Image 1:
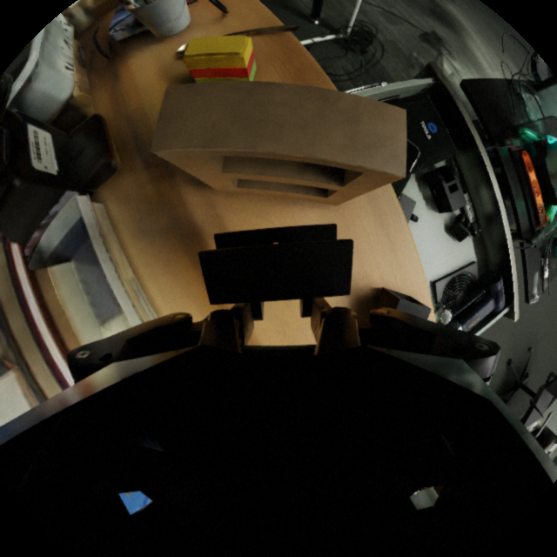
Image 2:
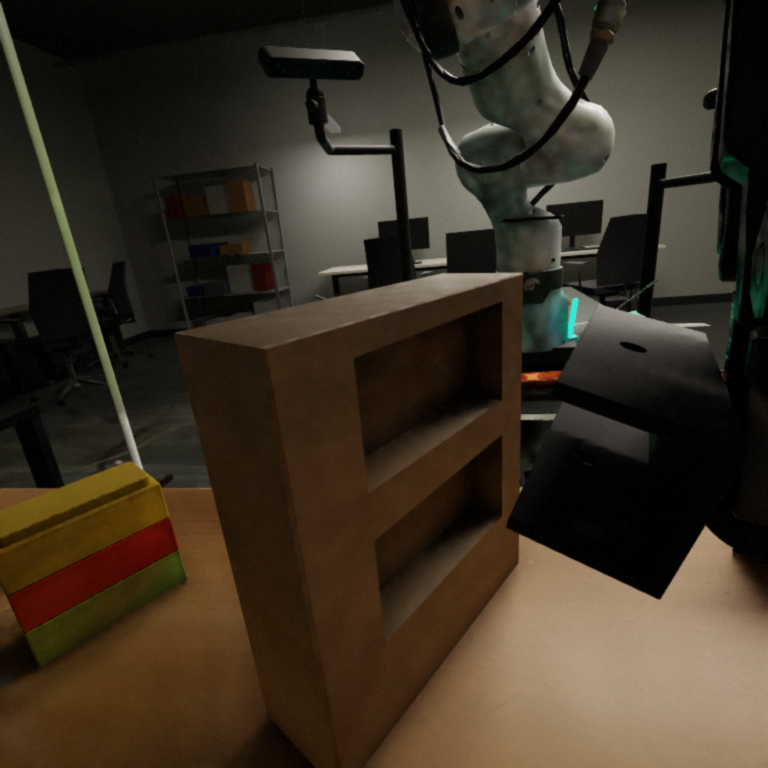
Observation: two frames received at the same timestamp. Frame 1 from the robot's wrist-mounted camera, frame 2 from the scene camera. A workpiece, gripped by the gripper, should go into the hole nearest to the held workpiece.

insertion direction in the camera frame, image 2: [-0.75, -0.15, 0.64]
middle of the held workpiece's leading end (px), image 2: (560, 394)
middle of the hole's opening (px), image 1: (282, 169)
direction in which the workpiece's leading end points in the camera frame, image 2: [-0.86, -0.33, 0.39]
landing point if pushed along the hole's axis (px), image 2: (444, 375)
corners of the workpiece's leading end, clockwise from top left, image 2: (598, 304), (562, 402), (505, 527), (556, 378)
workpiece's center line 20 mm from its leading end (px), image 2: (641, 421)
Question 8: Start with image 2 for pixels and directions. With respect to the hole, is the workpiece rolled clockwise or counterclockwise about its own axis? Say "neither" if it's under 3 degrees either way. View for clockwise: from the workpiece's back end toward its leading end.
neither
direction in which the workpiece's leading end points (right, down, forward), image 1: [-0.08, -0.89, -0.44]
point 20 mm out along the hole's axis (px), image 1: (278, 204)
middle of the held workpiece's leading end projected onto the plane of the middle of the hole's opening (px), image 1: (282, 168)
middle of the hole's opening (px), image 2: (445, 383)
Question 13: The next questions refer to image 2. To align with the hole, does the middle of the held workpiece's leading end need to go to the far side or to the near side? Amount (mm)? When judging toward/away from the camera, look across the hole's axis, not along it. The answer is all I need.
far side, 1.1 mm
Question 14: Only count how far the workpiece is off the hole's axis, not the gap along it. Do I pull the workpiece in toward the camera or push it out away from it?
Push it out away from the camera, 1.1 mm.
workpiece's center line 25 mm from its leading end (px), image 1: (278, 277)
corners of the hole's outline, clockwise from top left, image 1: (201, 155), (364, 172), (343, 186), (221, 173)
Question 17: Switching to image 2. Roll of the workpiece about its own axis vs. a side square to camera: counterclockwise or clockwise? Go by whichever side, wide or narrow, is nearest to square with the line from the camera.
counterclockwise
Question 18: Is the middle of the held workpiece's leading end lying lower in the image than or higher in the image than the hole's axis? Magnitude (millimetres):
higher, 2.5 mm
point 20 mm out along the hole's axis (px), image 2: (502, 393)
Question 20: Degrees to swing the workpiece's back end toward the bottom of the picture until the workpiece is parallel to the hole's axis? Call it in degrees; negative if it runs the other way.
-9
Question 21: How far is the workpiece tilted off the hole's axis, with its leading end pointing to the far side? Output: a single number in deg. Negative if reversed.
-16
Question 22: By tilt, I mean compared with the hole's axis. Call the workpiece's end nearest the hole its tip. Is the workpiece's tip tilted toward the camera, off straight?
Yes.
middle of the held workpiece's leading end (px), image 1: (274, 235)
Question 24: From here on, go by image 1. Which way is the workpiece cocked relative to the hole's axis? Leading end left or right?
left
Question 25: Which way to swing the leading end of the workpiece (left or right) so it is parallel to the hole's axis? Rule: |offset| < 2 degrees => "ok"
right
